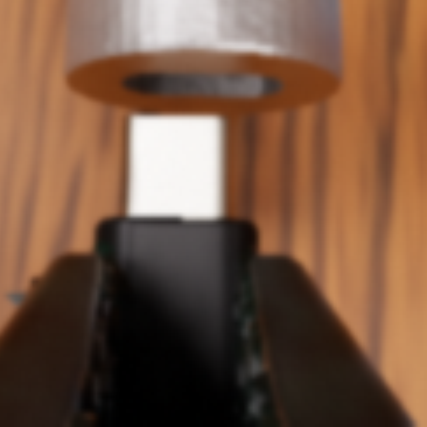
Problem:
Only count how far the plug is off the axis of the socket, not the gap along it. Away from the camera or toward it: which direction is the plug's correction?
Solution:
Away from the camera.
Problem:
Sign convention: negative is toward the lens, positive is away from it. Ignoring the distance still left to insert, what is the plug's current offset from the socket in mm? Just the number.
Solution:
-3.3
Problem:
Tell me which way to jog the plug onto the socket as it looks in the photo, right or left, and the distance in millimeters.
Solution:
Right, 1.9 millimeters
